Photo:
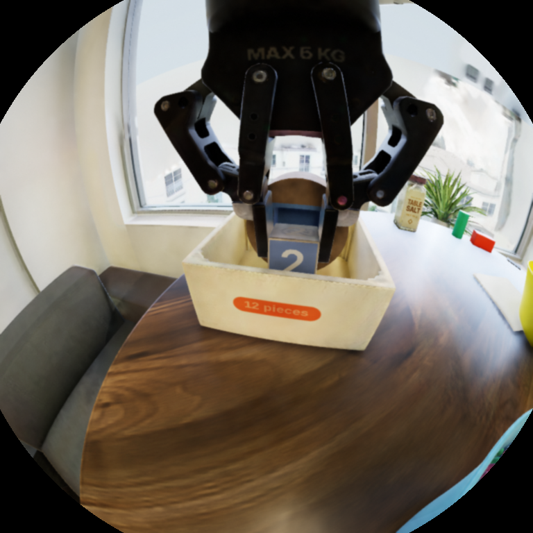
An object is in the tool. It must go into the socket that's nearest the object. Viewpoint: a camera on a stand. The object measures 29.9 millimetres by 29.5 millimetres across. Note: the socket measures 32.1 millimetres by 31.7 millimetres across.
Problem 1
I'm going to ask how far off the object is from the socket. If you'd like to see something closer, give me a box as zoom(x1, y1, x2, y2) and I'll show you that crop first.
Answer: zoom(220, 160, 340, 280)
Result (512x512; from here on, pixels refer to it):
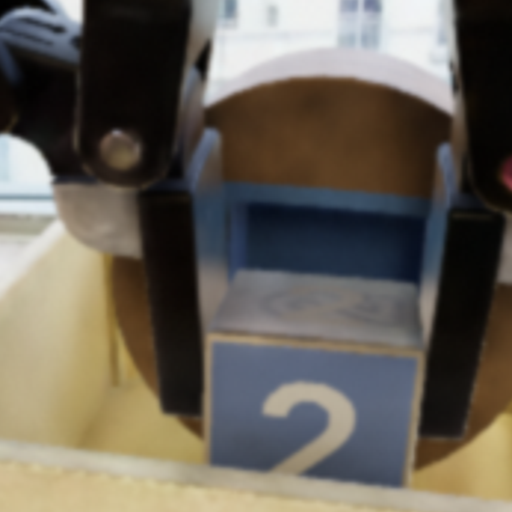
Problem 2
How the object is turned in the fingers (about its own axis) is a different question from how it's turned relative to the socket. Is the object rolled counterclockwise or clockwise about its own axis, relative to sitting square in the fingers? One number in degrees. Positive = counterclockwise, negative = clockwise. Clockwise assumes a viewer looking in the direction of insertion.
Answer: -1
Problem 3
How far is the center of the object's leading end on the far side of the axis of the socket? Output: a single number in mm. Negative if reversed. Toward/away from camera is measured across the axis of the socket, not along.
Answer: +9.6
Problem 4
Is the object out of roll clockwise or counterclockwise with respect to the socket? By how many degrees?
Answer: 0 deg
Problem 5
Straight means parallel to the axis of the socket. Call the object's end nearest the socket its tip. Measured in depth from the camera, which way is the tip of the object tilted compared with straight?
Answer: Away from the camera
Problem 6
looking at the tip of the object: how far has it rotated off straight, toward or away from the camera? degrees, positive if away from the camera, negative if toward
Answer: +5°
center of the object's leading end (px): x=321, y=357
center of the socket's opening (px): x=325, y=300
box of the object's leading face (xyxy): [231, 266, 417, 443]
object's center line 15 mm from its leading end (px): x=315, y=395
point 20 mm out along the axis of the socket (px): x=314, y=355
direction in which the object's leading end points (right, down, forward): [0.18, -0.48, 0.86]
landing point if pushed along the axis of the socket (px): x=321, y=353
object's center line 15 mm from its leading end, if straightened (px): x=312, y=401
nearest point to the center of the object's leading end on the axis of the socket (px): x=324, y=304
